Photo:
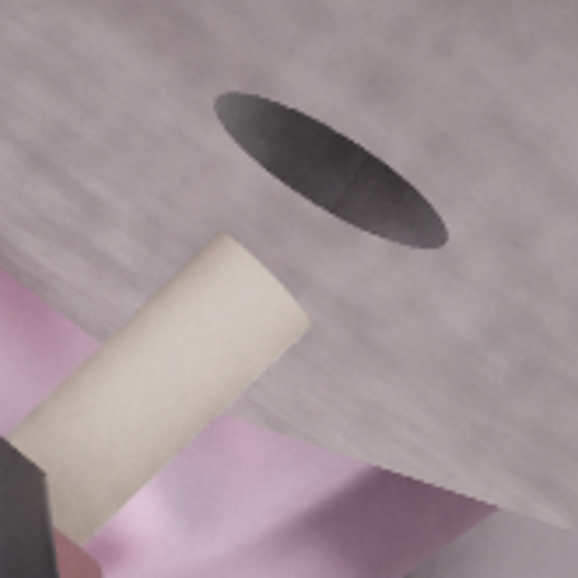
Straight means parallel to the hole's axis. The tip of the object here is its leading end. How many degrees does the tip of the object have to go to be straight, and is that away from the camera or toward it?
4.9°, away from the camera
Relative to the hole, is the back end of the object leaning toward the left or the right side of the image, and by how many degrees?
Toward the left side, 12.9 degrees
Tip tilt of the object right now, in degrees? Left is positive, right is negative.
-12.9°
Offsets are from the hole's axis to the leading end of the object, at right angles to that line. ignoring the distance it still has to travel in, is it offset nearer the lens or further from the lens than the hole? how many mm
nearer the lens, 2.2 mm
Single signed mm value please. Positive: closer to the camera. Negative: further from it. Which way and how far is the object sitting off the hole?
2.2
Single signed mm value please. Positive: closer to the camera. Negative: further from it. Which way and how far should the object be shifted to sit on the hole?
-2.2
